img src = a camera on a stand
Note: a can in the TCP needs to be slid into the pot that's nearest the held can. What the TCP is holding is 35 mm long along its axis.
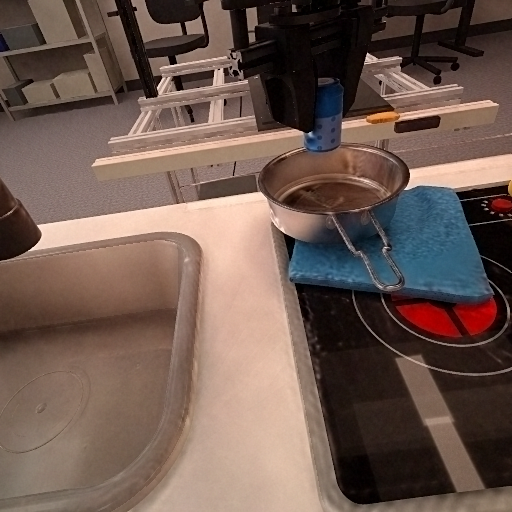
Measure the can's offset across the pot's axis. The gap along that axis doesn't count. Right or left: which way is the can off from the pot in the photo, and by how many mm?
Left, 5.0 mm

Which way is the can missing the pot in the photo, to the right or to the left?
It's missing it to the left.

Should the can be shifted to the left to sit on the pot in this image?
No

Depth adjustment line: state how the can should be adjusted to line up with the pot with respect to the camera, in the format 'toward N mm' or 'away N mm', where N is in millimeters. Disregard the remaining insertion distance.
away 16.2 mm

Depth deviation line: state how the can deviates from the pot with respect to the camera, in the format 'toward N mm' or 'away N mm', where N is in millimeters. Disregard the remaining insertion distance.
toward 16.2 mm

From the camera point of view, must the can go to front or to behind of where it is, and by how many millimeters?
To behind, 16.2 mm
